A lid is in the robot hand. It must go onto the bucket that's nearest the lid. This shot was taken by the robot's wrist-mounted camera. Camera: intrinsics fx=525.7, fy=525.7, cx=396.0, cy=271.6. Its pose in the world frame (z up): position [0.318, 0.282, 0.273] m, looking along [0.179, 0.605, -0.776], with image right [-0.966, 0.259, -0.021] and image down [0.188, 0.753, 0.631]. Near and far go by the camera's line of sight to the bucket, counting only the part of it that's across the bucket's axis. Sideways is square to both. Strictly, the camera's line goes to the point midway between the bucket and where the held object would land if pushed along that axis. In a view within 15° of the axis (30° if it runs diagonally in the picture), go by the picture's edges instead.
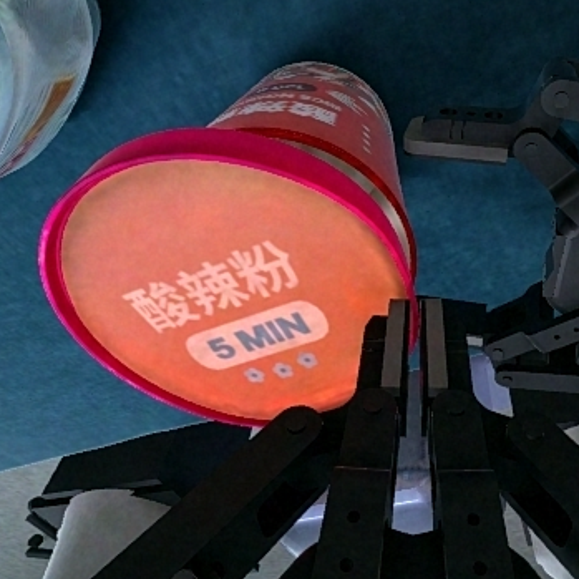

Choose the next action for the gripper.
Move the lid 7.3 mm right and 4.1 mm away from the camera. Then slide it straight on.
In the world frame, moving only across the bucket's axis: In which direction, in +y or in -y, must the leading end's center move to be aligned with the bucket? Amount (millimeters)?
+y, 7.7 mm
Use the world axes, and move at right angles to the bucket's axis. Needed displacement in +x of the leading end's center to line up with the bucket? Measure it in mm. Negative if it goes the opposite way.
-3.2
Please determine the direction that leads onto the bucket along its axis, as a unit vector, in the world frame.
[0.00, 0.00, -1.00]
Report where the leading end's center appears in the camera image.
(245, 293)
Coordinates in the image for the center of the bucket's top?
(276, 265)
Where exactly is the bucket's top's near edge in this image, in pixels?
(320, 143)
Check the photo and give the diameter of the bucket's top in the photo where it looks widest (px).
290 px
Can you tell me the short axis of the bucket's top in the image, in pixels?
222 px
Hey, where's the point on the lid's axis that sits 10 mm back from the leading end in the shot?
(238, 313)
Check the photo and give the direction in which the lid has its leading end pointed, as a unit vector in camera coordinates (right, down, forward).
[0.02, -0.62, 0.79]
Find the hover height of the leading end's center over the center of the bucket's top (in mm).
24.1 mm
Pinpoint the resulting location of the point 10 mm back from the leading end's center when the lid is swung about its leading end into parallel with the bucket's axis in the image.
(238, 313)
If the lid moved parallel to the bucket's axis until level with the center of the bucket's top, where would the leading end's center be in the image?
(261, 252)
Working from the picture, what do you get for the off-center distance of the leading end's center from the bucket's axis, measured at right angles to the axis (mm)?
8.4 mm
